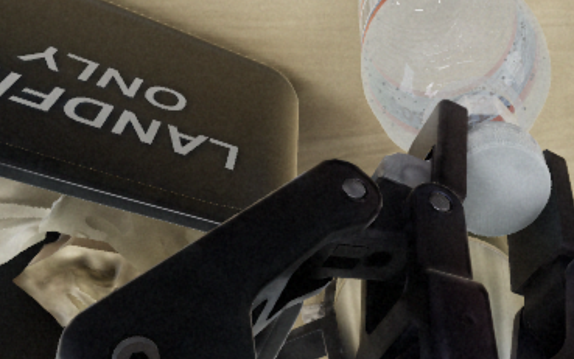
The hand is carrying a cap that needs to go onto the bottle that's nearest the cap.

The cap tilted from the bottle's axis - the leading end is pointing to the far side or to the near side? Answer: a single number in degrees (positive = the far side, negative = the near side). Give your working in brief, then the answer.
Leading end at [490, 170]
10 mm back along its center line: [496, 188]
If it were straight, that would be at [498, 192]
The difference has a component of 4.2 px to the near side
At about 3.1 px/mm, that's 4.2 / 3.1 = 1.4 mm
Its back end leans asin(1.4 / 10) = 8° that way, so its leading end points to the far side
So: +8
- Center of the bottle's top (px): [481, 144]
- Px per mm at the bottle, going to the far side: 3.0
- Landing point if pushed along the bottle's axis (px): [483, 148]
